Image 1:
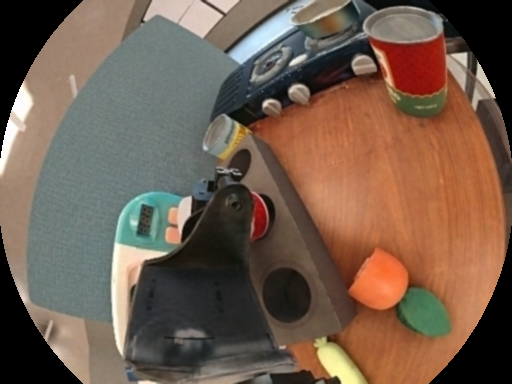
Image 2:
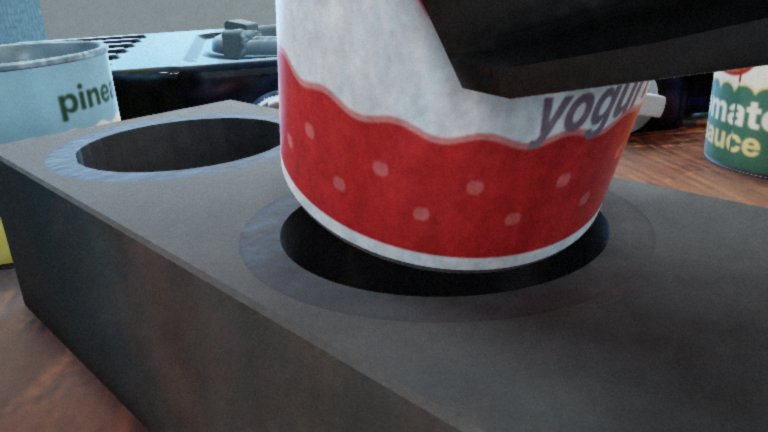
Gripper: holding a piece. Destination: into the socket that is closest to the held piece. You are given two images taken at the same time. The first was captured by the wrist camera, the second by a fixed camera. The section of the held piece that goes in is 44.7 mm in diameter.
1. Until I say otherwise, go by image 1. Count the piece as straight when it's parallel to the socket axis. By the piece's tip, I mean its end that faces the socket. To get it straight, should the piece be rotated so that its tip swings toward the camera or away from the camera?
Toward the camera
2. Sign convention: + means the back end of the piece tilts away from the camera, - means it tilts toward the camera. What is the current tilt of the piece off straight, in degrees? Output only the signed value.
-8
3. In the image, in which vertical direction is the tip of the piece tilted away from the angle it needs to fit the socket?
Up
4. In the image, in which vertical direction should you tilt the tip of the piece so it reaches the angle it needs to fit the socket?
Down
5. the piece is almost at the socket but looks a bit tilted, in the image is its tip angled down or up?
its tip is angled up.
